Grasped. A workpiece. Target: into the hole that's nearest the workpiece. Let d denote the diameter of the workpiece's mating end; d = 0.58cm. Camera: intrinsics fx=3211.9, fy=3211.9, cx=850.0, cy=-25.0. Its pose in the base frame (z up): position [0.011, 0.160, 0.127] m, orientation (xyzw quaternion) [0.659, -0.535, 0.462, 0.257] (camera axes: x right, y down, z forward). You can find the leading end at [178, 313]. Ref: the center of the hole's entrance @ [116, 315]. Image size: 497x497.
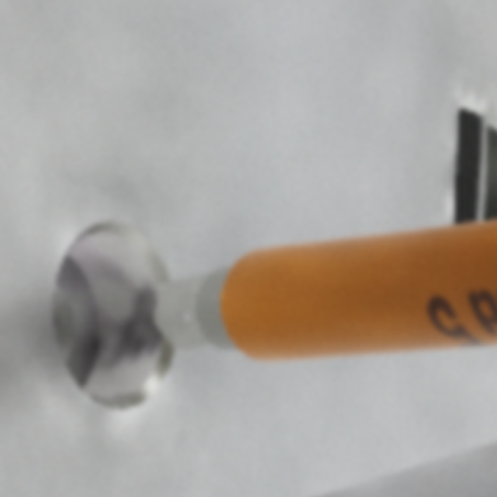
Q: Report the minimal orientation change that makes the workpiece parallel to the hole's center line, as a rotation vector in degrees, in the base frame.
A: [19, 7, 0]
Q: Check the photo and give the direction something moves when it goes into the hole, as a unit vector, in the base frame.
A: [0.00, 0.00, -1.00]
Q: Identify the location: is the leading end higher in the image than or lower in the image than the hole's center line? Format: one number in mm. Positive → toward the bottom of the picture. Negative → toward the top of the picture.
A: 0
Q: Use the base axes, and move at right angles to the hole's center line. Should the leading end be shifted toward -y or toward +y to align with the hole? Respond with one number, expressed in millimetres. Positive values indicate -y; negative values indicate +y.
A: -1
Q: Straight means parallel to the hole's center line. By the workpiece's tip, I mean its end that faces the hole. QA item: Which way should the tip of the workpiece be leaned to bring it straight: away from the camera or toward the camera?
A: The tip should be leaned 20° toward the camera.
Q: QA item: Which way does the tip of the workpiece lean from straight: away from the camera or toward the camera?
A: The tip leans 20° away from the camera.
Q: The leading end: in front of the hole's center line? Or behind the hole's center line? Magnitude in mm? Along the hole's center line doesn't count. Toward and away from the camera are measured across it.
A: behind, 1 mm
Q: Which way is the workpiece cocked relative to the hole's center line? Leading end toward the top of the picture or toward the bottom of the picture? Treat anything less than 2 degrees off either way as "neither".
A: neither
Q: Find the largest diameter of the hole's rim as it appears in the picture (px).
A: 170 px
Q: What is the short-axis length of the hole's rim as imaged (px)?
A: 111 px
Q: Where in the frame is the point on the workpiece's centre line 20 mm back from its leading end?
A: [340, 297]
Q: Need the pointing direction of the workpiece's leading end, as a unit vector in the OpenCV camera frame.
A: [-0.68, 0.13, 0.72]
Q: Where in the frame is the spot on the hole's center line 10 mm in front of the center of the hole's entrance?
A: [230, 299]
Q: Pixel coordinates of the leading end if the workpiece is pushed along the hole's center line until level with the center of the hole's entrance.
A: [122, 321]
